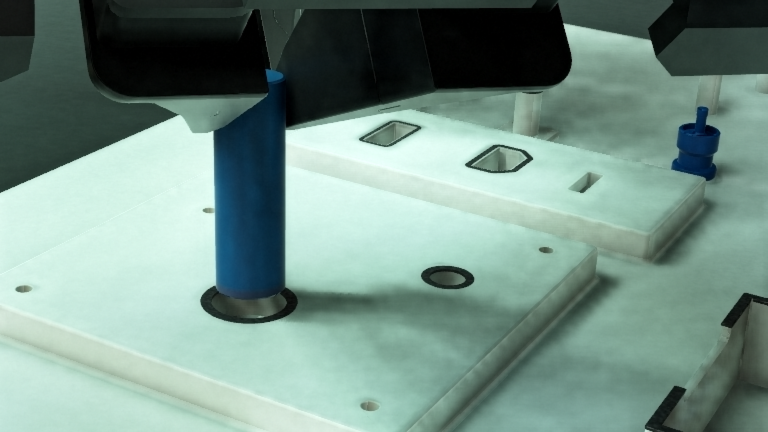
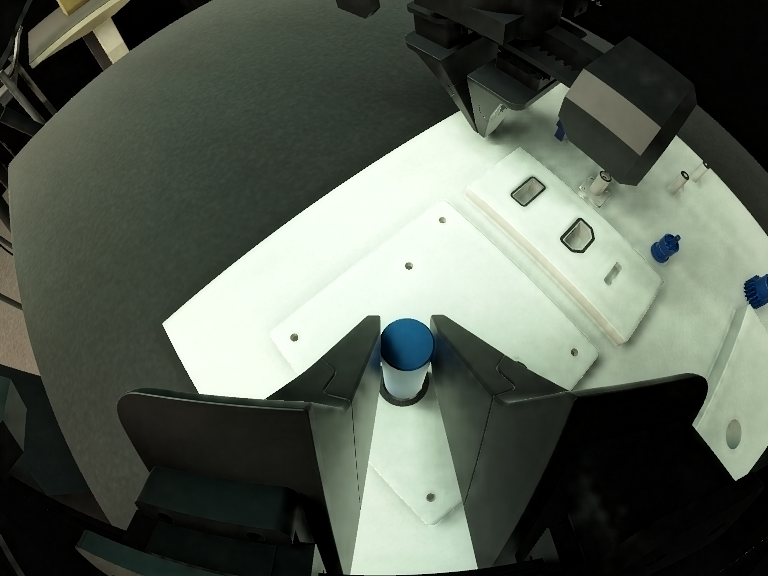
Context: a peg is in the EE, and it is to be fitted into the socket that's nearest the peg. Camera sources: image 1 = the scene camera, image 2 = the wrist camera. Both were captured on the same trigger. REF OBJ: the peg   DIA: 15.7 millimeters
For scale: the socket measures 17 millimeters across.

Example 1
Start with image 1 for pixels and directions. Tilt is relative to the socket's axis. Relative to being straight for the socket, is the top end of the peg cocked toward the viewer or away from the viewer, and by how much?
Away from the viewer, 5°
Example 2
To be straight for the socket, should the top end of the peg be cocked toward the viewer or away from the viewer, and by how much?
Toward the viewer, 5°
